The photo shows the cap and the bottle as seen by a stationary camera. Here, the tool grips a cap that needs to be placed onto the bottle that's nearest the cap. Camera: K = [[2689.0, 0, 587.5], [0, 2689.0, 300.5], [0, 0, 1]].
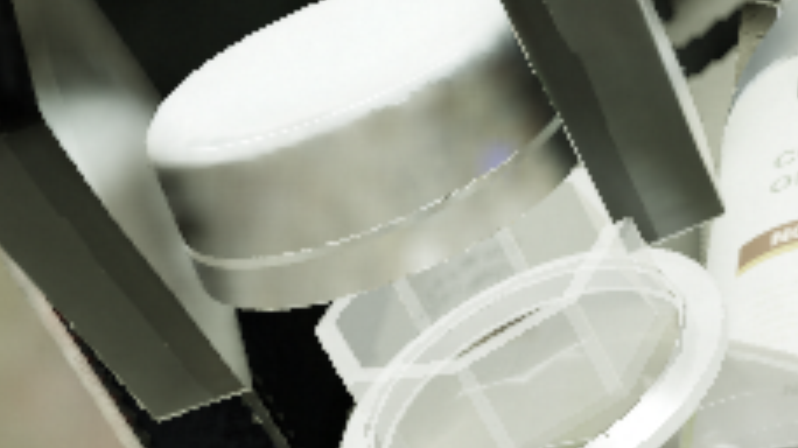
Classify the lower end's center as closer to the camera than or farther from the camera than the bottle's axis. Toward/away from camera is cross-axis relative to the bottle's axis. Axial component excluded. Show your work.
Lower end at (399, 203), bottle at (467, 272)
Gap along the axis ≈ 4.7 mm
Pushed straight on, it lands at (429, 257)
Its miss has a component of 31.0 px farther from the camera
Scale that way ≈ 6.91 px/mm
Offset = 31.0 / 6.91 = 4.5 mm
Final answer: farther
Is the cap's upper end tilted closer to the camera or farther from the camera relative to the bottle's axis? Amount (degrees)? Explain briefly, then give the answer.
Lower end at (399, 203)
10 mm back along its center line: (340, 70)
If it were straight, that would be at (330, 82)
The difference has a component of 7.0 px farther from the camera
At about 6.02 px/mm, that's 7.0 / 6.02 = 1.2 mm
Its upper end leans asin(1.2 / 10) = 7° that way, so its lower end points closer to the camera
Final answer: farther, 7°
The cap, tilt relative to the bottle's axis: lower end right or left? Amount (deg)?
left, 5°
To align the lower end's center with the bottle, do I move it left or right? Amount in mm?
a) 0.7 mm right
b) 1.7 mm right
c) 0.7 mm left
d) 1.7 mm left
b
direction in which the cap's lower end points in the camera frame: [0.36, 0.85, 0.39]
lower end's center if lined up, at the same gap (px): (436, 216)
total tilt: 8°
